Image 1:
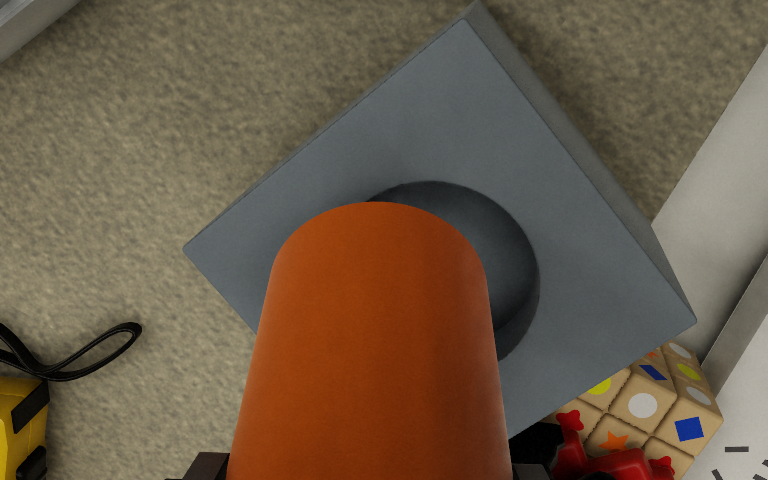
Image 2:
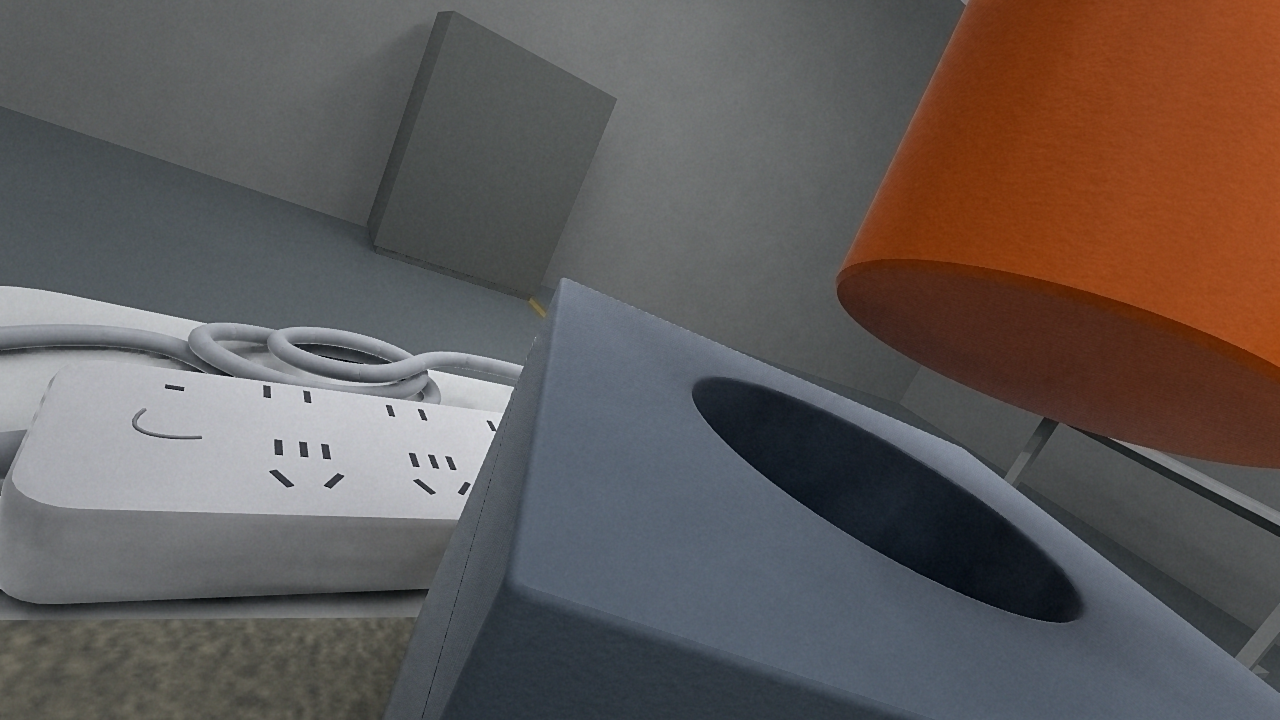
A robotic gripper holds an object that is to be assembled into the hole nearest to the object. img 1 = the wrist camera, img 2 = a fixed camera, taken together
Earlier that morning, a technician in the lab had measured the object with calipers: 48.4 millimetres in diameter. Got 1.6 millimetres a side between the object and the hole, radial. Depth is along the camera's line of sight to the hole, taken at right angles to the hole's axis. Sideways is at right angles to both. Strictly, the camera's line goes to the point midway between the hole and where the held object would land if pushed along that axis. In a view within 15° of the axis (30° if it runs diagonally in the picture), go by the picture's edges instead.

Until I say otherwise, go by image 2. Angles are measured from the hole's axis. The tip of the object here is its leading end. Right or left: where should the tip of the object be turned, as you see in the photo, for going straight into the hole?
left

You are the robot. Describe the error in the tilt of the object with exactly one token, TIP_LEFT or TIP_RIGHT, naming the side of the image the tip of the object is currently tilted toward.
TIP_RIGHT

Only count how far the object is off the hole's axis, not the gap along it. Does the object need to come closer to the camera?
No.

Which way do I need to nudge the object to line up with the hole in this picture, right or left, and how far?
Left, 9.8 mm

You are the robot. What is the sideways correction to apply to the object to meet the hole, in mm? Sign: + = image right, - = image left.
-9.8 mm

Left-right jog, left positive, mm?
9.8 mm

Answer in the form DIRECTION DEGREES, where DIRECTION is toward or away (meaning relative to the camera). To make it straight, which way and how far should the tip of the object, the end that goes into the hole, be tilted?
away 15

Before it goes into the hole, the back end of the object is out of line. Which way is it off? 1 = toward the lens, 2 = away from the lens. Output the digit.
2
